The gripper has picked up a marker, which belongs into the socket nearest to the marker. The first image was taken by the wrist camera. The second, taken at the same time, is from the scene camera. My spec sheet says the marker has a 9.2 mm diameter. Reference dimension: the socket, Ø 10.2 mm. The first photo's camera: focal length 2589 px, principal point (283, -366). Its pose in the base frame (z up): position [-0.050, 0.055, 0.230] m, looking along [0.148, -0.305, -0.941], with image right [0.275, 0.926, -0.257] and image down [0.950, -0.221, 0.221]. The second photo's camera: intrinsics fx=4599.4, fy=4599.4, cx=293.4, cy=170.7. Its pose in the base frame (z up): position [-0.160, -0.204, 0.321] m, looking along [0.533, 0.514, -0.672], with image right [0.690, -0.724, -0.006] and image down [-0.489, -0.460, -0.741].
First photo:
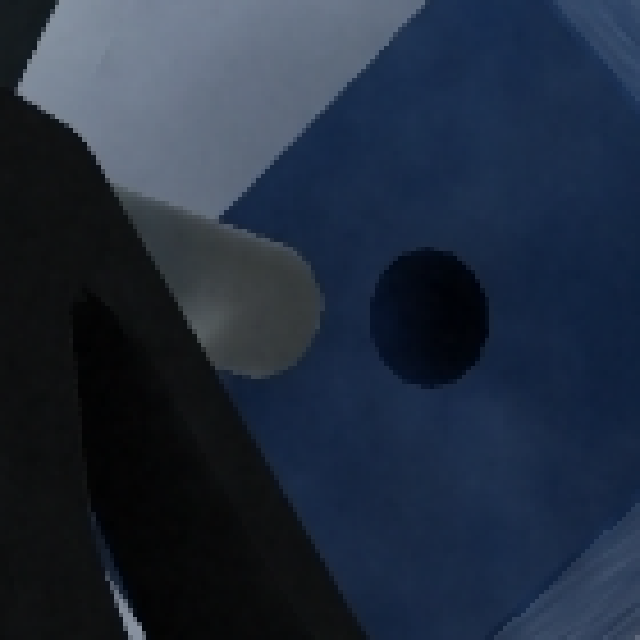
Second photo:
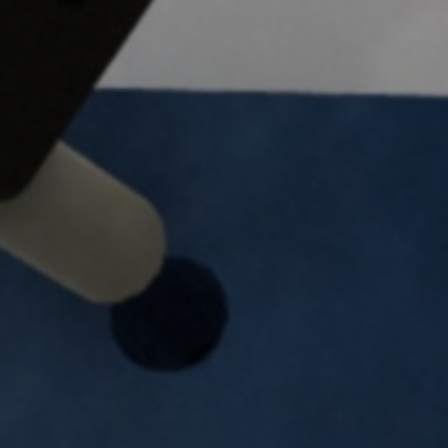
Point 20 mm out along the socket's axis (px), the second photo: (110, 237)
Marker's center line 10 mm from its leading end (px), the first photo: (194, 288)
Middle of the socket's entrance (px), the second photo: (168, 314)
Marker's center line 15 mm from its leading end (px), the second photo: (43, 203)
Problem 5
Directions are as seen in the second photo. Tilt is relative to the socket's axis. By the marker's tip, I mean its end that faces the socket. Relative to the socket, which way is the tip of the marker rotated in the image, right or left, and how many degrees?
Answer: Right, 7 degrees
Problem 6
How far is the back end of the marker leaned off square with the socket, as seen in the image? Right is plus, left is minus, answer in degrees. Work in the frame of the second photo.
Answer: -7°
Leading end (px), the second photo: (115, 249)
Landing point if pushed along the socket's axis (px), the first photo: (411, 311)
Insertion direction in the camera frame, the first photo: [0.51, 0.22, 0.83]
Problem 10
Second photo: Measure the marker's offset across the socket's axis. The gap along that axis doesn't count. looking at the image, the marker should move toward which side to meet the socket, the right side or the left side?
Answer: the left side
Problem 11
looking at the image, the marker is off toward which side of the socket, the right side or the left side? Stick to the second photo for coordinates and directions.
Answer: the right side
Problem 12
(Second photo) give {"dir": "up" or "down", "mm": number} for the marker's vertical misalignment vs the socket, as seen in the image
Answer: {"dir": "down", "mm": 1}
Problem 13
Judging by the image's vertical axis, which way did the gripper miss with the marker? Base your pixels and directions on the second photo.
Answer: Down
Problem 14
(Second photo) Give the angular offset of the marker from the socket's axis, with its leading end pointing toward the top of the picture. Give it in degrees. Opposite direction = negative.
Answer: 4
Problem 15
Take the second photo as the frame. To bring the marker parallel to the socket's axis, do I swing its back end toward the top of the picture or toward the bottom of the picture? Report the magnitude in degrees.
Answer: Up, 4°
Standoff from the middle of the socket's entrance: 21 mm
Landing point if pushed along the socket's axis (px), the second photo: (176, 329)
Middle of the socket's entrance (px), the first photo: (428, 317)
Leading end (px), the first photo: (267, 311)
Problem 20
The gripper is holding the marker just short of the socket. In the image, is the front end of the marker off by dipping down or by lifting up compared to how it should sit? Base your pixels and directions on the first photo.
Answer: down
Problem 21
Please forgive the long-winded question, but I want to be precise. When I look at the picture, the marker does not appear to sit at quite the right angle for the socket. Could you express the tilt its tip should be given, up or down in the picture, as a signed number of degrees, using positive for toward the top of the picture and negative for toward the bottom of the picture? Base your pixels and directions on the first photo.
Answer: +8°
